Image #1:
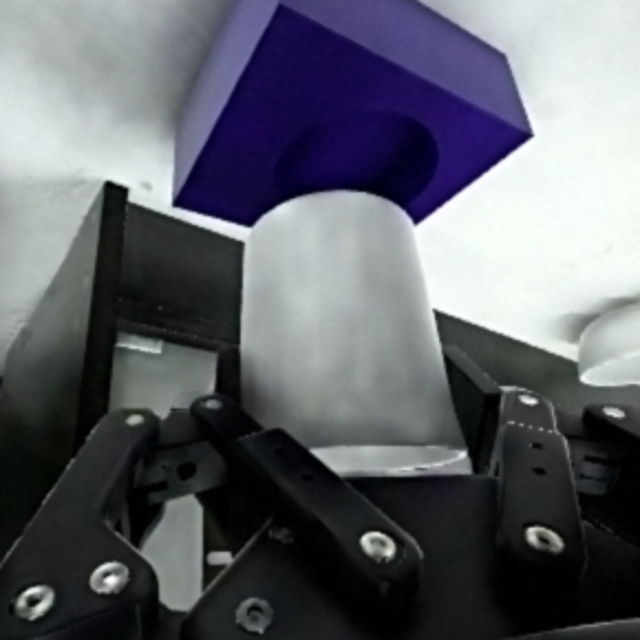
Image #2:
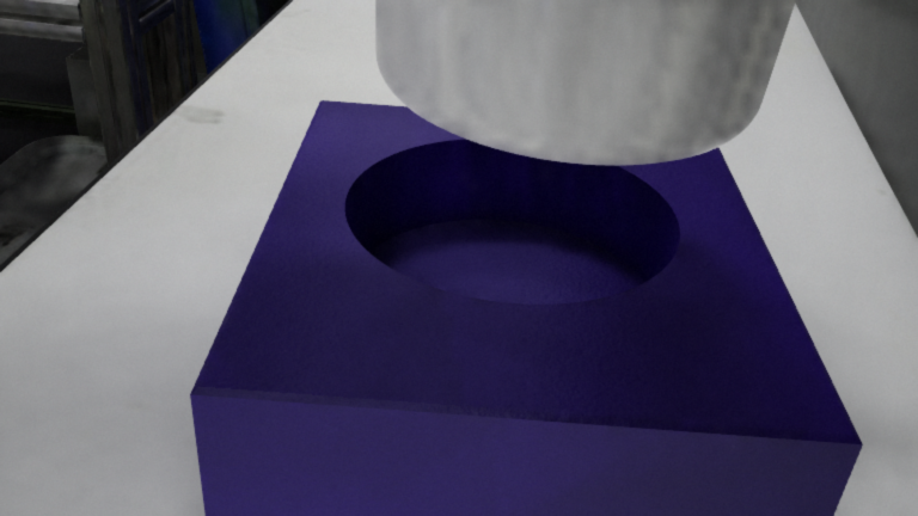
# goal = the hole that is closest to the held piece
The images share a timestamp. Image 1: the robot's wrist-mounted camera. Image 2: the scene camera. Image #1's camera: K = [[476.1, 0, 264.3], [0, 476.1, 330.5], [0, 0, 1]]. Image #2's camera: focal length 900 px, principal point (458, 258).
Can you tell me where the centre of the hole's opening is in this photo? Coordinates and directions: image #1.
(353, 177)
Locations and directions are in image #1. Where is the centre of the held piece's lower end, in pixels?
(327, 239)
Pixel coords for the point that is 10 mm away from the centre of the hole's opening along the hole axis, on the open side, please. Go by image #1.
(356, 197)
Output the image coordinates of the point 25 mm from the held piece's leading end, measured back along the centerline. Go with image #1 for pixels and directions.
(332, 298)
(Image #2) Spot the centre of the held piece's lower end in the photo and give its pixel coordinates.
(562, 91)
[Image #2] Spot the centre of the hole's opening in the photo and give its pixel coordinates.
(512, 208)
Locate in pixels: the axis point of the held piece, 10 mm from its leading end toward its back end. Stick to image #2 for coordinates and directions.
(571, 33)
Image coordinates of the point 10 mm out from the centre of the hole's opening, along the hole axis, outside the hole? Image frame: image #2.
(517, 163)
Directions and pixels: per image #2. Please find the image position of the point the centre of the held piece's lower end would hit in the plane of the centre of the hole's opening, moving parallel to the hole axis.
(542, 242)
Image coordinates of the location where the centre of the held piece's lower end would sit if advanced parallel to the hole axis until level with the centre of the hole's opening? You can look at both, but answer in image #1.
(320, 176)
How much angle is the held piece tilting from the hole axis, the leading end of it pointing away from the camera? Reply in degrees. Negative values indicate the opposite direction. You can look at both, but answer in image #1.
-1
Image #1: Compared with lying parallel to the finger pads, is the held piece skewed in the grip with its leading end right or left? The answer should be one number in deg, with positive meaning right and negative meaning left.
0
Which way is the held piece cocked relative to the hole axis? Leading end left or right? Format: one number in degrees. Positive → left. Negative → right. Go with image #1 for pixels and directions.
-1
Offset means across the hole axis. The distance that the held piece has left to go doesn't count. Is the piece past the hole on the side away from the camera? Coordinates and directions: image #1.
No
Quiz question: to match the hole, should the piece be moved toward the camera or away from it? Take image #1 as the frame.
Away from it
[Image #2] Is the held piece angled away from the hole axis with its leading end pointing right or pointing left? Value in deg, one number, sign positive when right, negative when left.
-1
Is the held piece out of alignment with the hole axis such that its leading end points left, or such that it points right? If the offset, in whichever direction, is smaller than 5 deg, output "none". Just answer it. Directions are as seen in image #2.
none
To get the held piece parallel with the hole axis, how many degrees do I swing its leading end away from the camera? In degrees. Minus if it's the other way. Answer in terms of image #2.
0
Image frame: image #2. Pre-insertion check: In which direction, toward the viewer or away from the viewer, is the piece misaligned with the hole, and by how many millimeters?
Toward the viewer, 12 mm
